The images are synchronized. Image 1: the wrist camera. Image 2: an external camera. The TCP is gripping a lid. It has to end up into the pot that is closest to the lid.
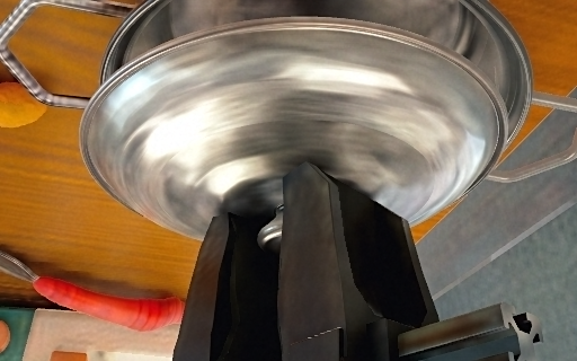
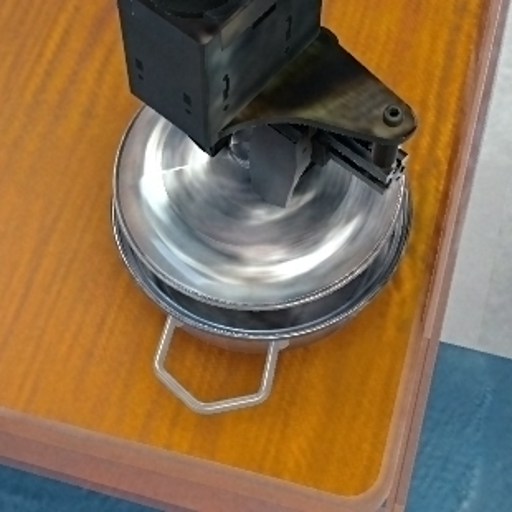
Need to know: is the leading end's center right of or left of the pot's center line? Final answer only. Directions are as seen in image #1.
Left
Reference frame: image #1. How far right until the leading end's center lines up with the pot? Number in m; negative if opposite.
0.0041
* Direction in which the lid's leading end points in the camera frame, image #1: [-0.02, -0.88, 0.47]
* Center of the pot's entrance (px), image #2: (260, 200)
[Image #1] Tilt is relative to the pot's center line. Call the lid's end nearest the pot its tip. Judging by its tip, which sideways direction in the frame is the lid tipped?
Left
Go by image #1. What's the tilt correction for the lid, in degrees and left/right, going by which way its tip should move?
3° right
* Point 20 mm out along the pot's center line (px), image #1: (312, 195)
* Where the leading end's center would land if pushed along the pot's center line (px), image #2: (260, 190)
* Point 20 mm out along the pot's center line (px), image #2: (260, 169)
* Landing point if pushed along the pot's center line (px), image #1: (295, 121)
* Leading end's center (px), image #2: (260, 176)
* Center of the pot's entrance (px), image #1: (312, 122)
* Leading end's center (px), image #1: (294, 151)
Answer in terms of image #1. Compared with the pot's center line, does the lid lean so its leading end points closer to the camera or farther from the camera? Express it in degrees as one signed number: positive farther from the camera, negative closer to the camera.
-3
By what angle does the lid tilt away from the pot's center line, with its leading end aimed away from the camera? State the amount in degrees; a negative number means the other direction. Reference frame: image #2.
3
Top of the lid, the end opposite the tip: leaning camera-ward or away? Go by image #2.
Camera-ward
